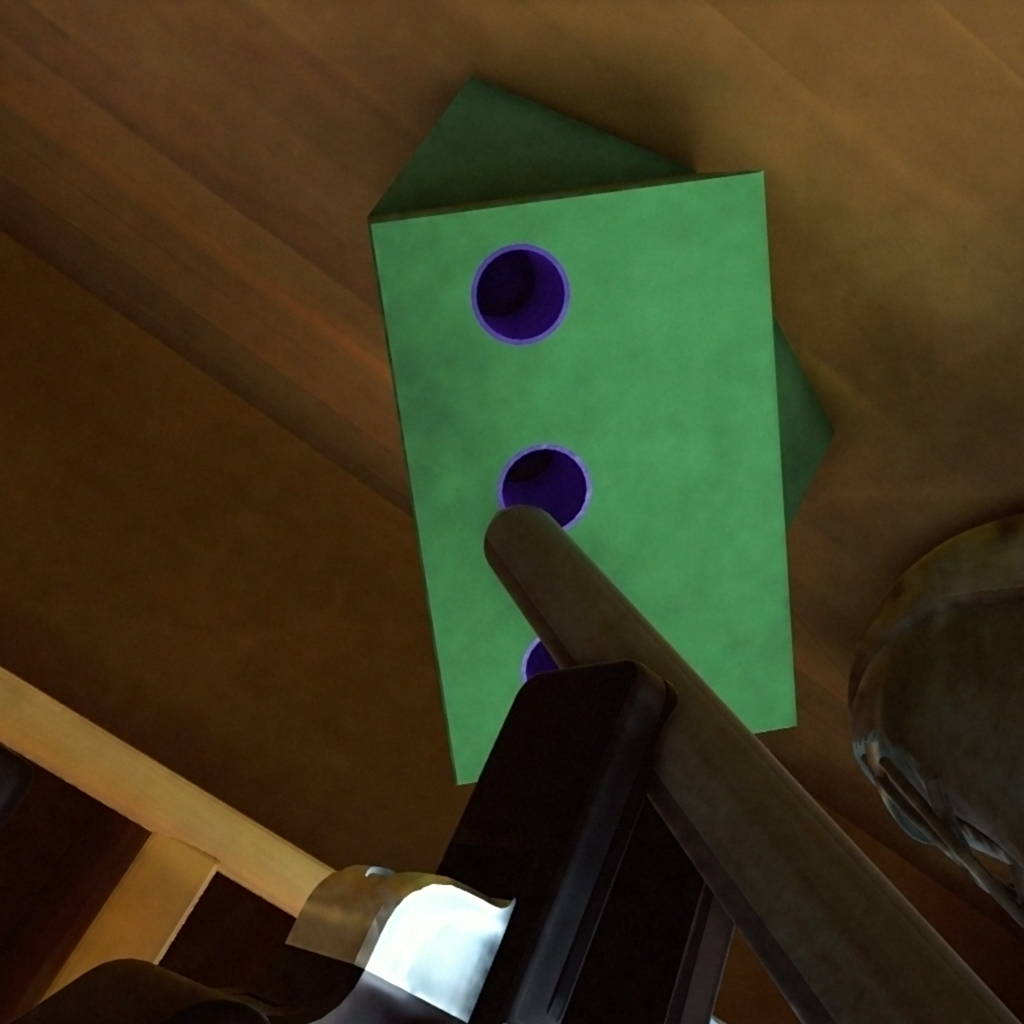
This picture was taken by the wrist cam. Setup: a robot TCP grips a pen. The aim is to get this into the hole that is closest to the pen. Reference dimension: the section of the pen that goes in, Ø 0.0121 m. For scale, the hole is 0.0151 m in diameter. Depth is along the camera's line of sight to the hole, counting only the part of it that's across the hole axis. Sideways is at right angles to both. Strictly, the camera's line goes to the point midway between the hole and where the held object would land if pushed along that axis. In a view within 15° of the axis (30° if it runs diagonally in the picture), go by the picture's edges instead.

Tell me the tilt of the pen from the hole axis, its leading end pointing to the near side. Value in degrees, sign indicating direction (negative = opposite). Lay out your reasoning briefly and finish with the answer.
Leading end at [502, 517]
50 mm back along its center line: [602, 644]
If it were straight, that would be at [548, 629]
The difference has a component of 39.1 px to the far side
At about 7.51 px/mm, that's 39.1 / 7.51 = 5.2 mm
Its rear end leans asin(5.2 / 50) = 6° that way, so its leading end points to the near side
Answer: 6
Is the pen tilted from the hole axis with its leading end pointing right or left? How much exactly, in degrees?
6° left
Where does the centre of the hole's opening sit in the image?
[544, 490]
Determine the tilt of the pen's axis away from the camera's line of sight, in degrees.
24
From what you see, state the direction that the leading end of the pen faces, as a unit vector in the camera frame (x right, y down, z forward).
[-0.26, -0.31, 0.92]
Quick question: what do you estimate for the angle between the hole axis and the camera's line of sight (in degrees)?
17
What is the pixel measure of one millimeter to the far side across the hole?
5.4
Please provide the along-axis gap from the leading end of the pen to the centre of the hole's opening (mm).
15.9
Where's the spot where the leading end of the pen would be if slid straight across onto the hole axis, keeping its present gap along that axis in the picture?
[558, 515]
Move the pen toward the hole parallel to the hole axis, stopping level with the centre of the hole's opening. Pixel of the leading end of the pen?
[491, 493]
